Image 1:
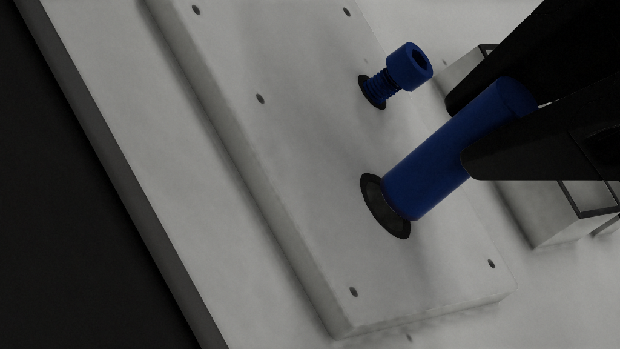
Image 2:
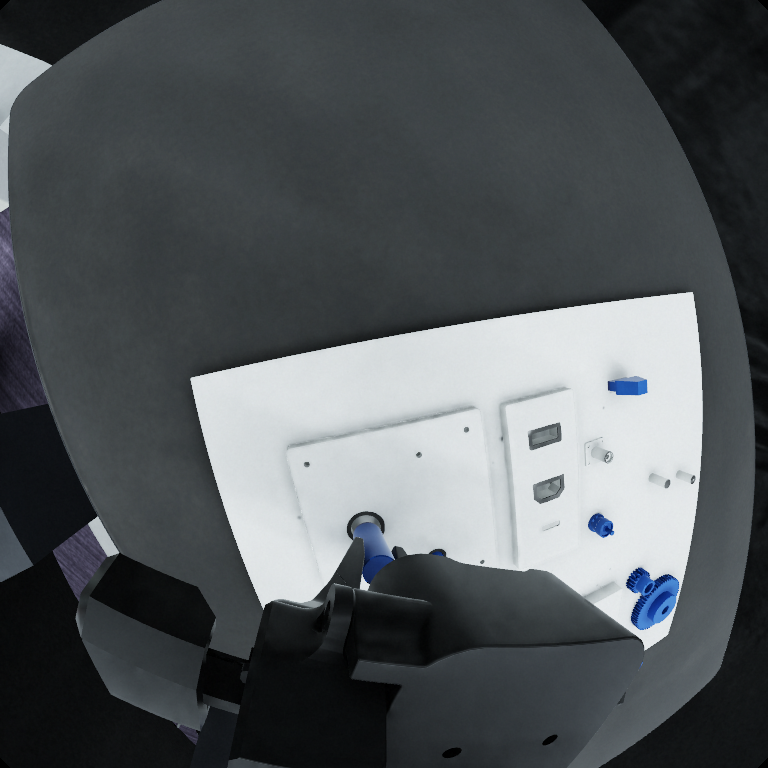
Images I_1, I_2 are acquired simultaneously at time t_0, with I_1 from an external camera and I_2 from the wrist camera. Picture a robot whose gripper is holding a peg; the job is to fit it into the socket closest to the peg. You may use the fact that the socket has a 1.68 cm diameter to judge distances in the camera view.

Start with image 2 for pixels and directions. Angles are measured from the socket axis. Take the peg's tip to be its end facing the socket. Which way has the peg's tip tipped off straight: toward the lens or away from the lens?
Away from the lens, by 8°.
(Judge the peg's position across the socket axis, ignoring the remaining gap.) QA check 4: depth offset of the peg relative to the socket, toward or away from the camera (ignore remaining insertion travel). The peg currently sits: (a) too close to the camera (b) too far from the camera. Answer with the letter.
b
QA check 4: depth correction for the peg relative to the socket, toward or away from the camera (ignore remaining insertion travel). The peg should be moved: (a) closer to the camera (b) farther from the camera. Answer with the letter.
a
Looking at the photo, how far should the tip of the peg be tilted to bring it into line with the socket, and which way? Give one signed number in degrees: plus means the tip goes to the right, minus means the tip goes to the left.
3°
